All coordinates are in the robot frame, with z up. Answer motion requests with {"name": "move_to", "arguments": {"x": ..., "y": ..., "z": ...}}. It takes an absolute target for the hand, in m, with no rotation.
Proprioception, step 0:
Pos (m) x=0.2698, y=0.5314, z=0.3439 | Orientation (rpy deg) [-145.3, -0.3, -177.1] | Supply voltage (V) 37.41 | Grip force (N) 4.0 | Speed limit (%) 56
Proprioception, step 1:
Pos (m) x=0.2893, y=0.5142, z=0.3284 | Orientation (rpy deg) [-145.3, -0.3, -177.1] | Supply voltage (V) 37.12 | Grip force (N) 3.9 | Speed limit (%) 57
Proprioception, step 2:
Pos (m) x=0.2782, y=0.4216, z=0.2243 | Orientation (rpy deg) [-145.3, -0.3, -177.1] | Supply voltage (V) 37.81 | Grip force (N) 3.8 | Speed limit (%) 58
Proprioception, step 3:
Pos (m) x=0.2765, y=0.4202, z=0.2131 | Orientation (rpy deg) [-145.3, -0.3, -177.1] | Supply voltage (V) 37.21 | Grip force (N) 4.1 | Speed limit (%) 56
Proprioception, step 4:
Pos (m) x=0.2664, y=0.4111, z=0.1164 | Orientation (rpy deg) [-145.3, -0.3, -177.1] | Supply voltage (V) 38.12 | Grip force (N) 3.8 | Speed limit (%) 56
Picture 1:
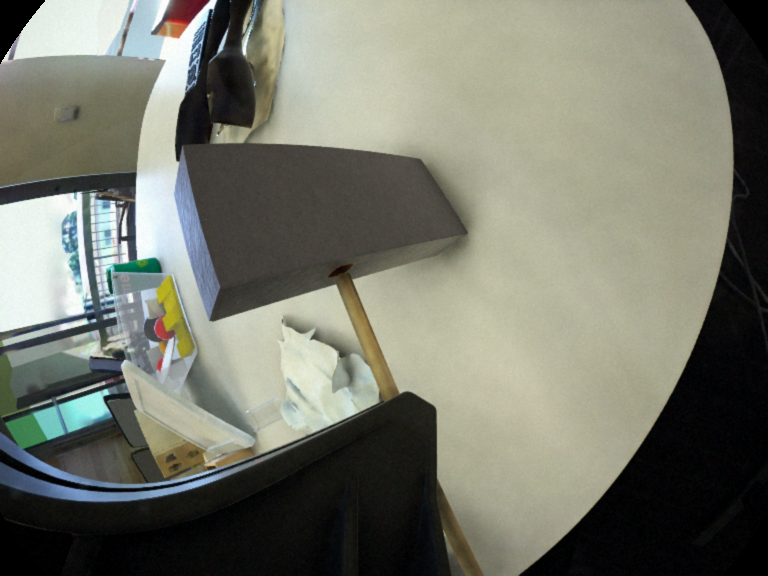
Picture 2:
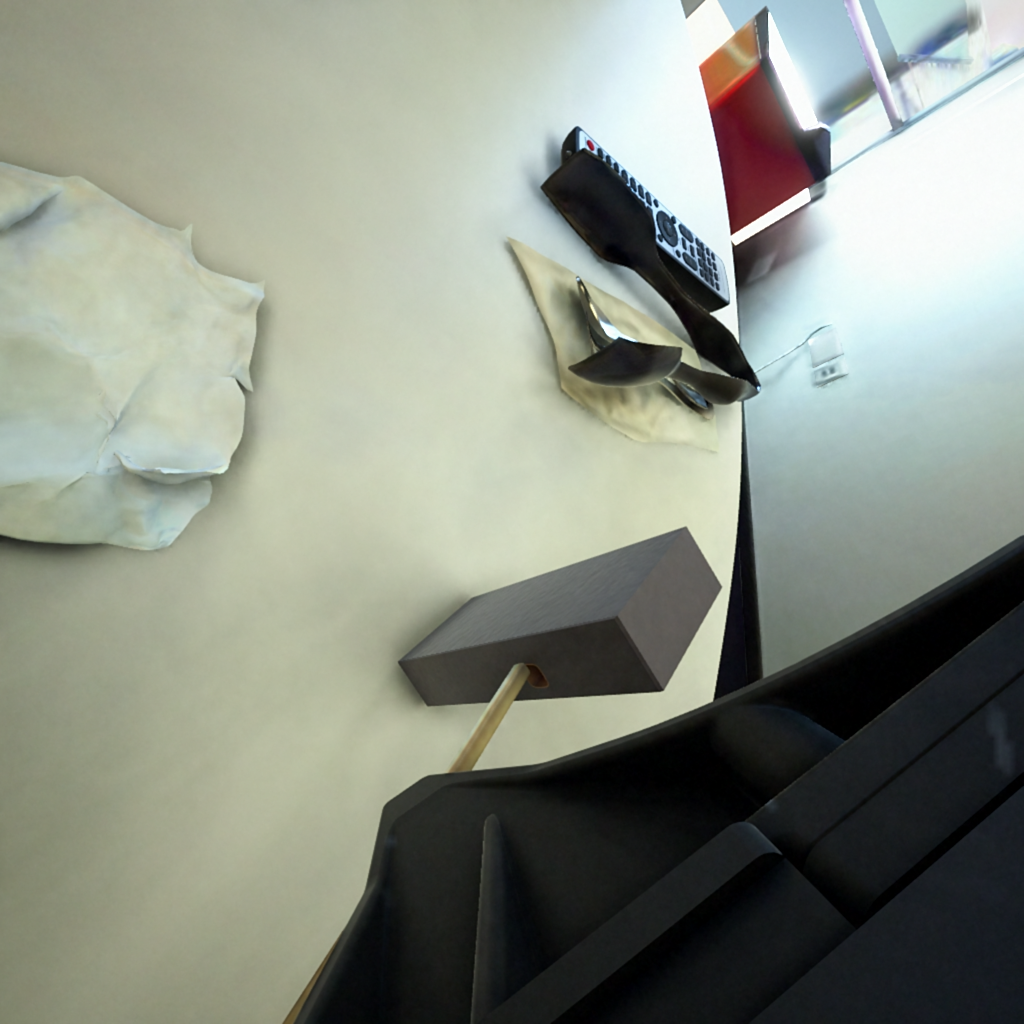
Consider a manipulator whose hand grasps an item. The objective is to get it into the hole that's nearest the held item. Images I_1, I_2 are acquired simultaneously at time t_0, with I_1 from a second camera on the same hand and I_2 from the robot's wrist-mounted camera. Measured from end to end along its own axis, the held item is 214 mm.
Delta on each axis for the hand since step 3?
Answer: x=-0.0101, y=-0.0091, z=-0.0967
